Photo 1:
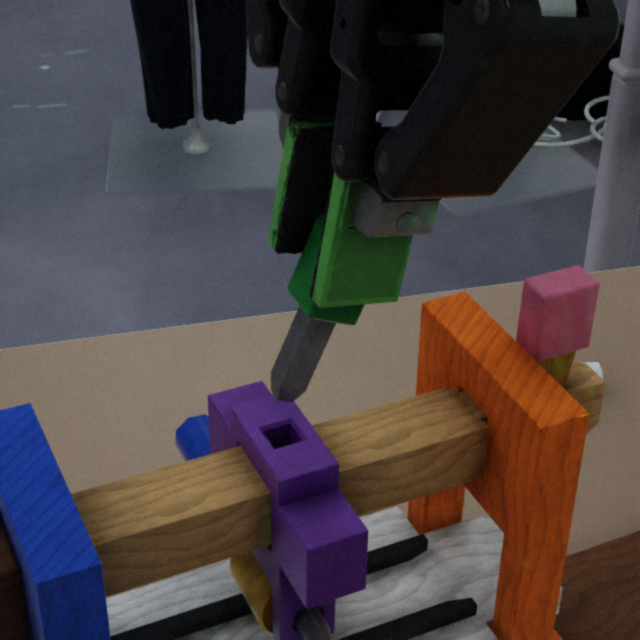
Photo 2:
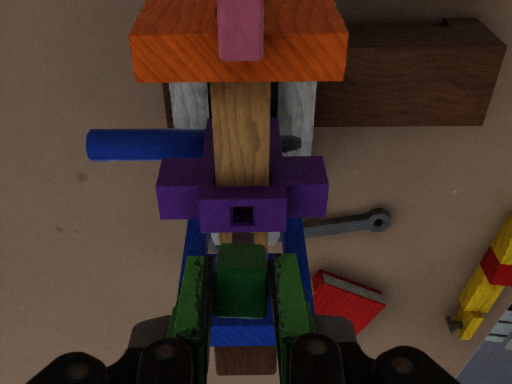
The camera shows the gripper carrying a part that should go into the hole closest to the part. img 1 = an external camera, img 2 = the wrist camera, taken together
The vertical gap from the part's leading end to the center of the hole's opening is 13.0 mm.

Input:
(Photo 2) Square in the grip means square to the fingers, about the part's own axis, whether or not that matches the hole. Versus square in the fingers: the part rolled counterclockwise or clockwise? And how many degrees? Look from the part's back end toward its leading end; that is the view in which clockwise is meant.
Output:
Clockwise, 2°
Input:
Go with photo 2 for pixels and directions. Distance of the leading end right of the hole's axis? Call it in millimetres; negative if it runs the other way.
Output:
0.0
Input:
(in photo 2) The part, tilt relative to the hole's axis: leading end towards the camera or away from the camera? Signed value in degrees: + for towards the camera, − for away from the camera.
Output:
-24
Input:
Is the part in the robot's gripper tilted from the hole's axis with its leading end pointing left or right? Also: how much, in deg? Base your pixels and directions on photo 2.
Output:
Right, 1°
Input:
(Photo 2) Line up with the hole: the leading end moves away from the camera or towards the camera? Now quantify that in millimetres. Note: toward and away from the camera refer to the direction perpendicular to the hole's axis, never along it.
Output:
Towards, 0.3 mm
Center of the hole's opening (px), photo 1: (282, 433)
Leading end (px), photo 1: (281, 396)
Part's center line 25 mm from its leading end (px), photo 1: (315, 319)
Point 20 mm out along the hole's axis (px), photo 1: (282, 376)
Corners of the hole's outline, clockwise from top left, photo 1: (260, 428), (291, 419), (304, 438), (274, 448)
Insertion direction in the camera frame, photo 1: [-0.01, 0.82, 0.57]
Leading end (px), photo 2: (242, 238)
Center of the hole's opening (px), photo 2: (242, 216)
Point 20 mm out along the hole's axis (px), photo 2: (242, 250)
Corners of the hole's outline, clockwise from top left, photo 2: (231, 207), (254, 207), (254, 224), (231, 225)
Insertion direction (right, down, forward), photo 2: [-0.02, -0.60, 0.80]
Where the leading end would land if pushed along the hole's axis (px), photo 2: (242, 216)
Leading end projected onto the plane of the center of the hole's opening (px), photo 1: (281, 433)
